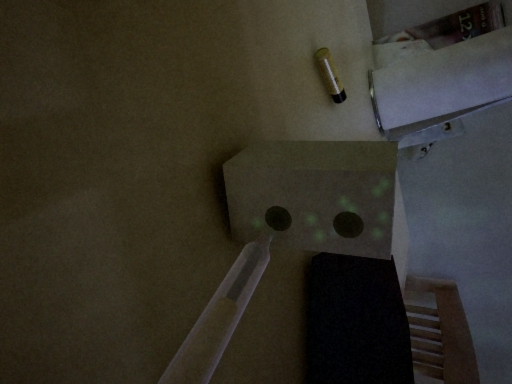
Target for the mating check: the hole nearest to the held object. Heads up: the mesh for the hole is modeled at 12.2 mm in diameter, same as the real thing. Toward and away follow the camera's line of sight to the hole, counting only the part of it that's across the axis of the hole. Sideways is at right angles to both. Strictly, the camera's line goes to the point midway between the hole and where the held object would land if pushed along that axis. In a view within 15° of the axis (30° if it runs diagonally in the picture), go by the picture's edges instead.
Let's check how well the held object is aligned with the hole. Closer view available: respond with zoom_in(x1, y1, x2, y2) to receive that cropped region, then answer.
zoom_in(200, 180, 330, 310)
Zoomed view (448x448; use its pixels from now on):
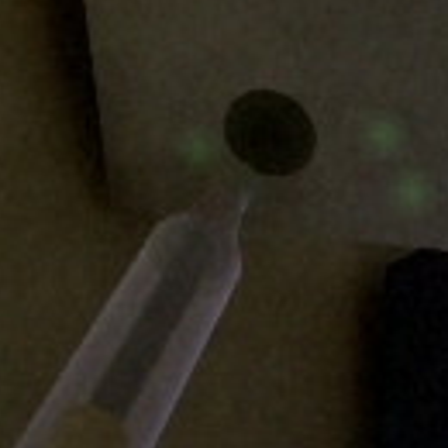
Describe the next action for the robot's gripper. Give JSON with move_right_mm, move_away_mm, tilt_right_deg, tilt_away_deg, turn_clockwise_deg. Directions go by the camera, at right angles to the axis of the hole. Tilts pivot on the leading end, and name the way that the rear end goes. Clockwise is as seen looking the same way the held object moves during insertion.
{"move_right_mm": -0.1, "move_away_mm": 0.5, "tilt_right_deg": -3, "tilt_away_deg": 1, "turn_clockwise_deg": 0}
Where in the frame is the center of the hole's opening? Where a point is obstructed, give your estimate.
(269, 133)
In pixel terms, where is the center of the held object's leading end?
(237, 180)
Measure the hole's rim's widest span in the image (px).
98 px
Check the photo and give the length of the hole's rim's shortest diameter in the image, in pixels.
81 px
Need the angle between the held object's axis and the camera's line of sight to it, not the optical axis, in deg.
34.7°
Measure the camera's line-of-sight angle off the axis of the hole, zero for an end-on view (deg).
32.7°
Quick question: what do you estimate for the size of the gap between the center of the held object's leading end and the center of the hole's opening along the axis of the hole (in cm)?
1.29 cm
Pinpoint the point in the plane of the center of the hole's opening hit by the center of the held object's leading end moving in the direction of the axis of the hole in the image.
(271, 131)
